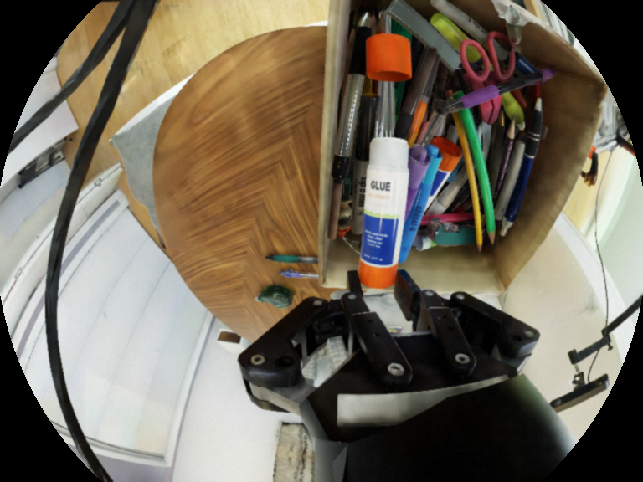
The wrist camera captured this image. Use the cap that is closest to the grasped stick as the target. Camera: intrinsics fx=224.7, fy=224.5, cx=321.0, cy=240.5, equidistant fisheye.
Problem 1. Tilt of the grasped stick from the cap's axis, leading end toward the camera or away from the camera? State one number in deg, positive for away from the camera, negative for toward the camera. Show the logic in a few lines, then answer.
Leading end at (389, 139)
50 mm back along its center line: (385, 217)
If it were straight, that would be at (385, 214)
The difference has a component of 3.5 px toward the camera
At about 0.5 px/mm, that's 3.5 / 0.5 = 7.0 mm
Its tail end leans asin(7.0 / 50) = 8° that way, so its leading end points away from the camera
Answer: +8
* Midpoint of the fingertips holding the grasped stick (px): (375, 282)
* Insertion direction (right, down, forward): [-0.03, -0.90, -0.44]
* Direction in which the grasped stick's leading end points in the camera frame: [0.01, -0.95, -0.32]
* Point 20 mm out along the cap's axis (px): (389, 106)
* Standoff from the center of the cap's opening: 40.8 mm
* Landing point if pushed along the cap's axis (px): (389, 76)
